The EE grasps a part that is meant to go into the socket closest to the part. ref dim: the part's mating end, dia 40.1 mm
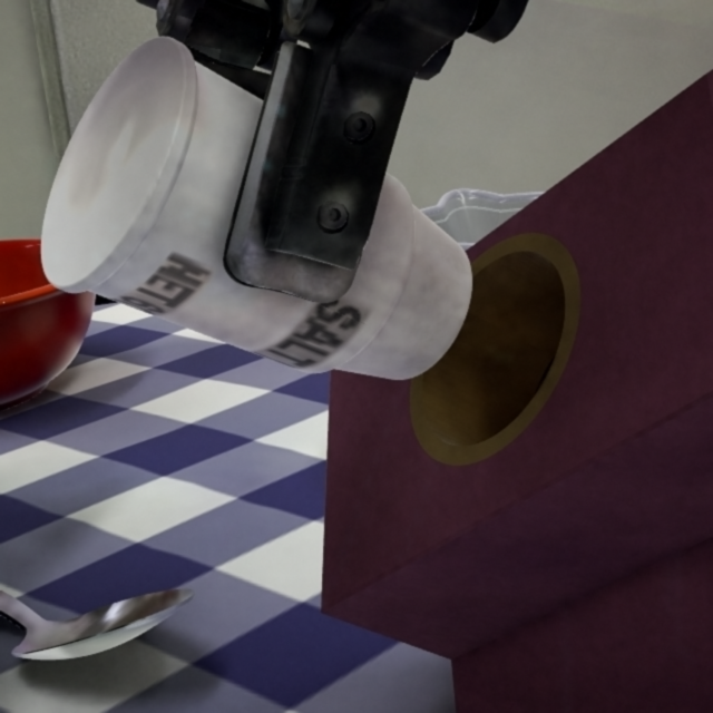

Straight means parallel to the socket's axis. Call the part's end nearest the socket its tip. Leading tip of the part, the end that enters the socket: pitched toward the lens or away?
Away
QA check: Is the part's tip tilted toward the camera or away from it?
The tip is tilted 2° away from the camera.
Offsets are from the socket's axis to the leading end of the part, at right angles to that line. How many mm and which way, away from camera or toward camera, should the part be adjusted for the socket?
1 mm toward the camera.
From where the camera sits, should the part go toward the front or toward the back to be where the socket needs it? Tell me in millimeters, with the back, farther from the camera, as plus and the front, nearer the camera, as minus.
-1 mm
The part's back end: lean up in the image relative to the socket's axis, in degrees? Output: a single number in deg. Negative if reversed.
-1
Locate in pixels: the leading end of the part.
(428, 312)
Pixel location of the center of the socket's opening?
(490, 347)
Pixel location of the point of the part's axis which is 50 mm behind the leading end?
(210, 209)
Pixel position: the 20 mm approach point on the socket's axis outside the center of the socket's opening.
(412, 307)
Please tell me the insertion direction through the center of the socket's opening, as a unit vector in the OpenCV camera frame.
[0.78, 0.37, 0.49]
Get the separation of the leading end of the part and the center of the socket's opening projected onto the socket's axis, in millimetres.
16 mm
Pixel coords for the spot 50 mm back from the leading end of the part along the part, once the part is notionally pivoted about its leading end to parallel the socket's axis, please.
(210, 201)
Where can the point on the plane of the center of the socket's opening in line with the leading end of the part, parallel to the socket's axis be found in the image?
(488, 343)
